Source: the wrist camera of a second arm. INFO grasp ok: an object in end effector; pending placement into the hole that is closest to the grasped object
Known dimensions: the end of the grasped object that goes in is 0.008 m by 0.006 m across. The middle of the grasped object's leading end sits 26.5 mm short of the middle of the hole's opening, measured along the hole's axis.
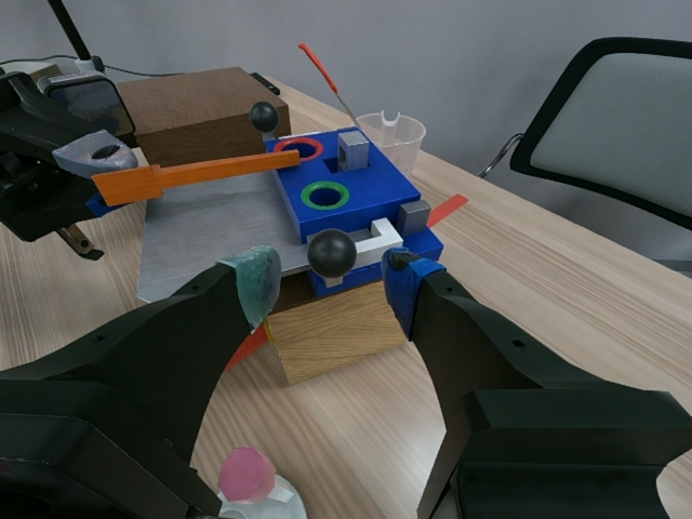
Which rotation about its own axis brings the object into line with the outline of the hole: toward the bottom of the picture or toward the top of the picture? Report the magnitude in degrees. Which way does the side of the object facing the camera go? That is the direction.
Hard to tell from this view: probably between 7 degrees down and 44 degrees down. A closer look or another angle would help.
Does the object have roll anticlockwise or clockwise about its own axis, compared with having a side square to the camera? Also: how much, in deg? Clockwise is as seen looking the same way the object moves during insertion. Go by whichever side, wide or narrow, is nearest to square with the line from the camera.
Hard to tell from this view: somewhere between 46 degrees clockwise and 10 degrees clockwise. I'd look again from closer, or from another side.
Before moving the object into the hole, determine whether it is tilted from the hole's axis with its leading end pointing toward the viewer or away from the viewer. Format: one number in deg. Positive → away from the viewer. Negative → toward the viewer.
1
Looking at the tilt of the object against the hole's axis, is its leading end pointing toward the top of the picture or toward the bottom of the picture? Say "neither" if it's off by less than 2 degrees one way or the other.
neither
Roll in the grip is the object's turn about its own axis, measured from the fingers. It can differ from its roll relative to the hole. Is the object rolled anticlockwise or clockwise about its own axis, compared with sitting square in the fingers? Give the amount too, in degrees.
Can't tell exactly from this view: probably between 2 degrees anticlockwise and 38 degrees anticlockwise. A closer look or another angle would help.
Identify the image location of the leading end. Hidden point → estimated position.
(299, 157)
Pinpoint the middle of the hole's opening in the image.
(342, 158)
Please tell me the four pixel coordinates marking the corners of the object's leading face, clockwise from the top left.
(297, 149), (299, 151), (301, 164), (299, 162)
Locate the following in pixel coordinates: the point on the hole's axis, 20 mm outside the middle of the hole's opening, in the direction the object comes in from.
(312, 163)
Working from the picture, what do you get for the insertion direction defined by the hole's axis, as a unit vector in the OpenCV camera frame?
[0.93, -0.26, 0.26]
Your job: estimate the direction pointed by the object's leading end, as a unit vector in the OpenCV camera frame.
[0.92, -0.26, 0.28]
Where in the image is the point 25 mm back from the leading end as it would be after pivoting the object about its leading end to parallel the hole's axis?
(257, 164)
